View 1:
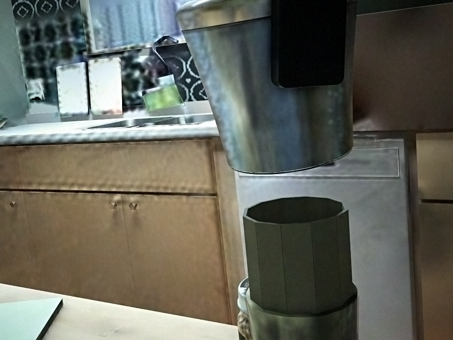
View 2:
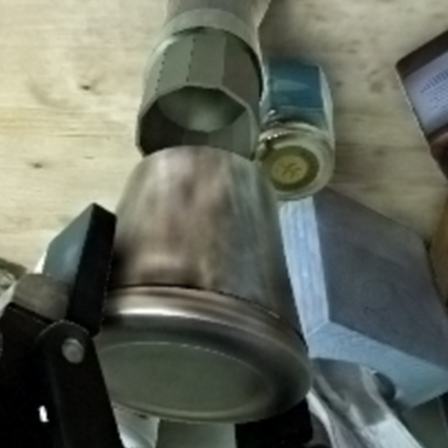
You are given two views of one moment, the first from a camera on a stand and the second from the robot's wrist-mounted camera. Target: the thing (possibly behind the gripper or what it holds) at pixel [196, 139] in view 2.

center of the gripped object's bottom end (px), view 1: (289, 153)
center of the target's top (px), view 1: (294, 209)
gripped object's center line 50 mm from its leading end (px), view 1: (269, 20)
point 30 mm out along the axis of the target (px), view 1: (289, 136)
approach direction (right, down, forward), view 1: [0.10, 0.98, 0.19]
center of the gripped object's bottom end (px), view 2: (199, 201)
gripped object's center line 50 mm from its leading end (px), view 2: (182, 343)
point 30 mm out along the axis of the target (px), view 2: (189, 195)
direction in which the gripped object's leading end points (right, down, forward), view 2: [0.14, -0.79, 0.59]
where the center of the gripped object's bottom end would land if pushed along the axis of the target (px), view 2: (203, 156)
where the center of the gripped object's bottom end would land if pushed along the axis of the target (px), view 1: (293, 214)

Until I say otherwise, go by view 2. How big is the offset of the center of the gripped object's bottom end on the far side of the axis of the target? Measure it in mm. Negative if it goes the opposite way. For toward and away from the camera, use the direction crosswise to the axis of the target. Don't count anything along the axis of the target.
7.0

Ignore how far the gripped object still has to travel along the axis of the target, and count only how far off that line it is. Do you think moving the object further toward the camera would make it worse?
No

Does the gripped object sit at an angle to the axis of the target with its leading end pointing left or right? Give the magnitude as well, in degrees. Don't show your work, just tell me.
right, 1°

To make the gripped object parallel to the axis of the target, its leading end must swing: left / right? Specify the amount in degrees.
left, 1°

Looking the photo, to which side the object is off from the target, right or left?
Right

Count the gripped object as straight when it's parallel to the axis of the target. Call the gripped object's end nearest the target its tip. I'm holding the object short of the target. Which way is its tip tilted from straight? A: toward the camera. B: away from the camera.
A

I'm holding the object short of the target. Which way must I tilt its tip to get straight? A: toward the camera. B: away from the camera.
B
